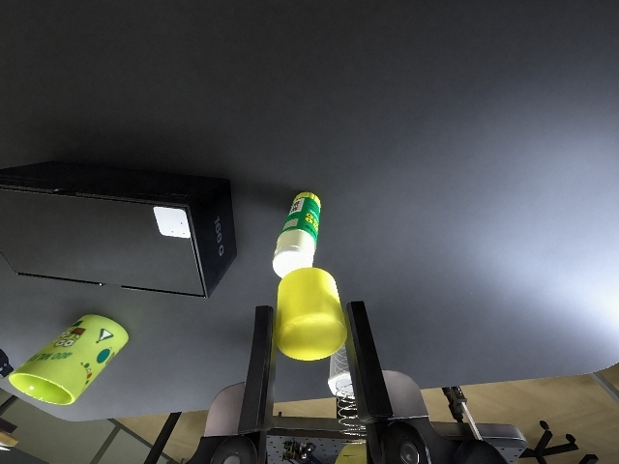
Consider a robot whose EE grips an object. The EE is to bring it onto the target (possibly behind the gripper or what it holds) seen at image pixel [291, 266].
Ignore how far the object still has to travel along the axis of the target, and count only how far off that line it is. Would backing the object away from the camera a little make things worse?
No
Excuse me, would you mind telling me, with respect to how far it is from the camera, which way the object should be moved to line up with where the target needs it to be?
Farther from the camera
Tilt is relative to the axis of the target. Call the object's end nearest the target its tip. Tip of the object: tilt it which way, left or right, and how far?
9° to the right
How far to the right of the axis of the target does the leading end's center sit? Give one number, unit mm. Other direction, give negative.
11.8
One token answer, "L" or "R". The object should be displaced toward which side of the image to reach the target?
L
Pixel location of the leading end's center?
(307, 289)
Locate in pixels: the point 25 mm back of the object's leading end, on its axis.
(311, 331)
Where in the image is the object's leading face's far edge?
(302, 309)
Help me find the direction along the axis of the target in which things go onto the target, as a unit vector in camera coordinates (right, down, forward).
[0.08, -0.48, 0.87]
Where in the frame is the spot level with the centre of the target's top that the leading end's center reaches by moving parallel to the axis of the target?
(310, 262)
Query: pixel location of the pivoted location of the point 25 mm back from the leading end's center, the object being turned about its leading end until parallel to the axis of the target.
(302, 331)
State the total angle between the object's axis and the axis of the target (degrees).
9°
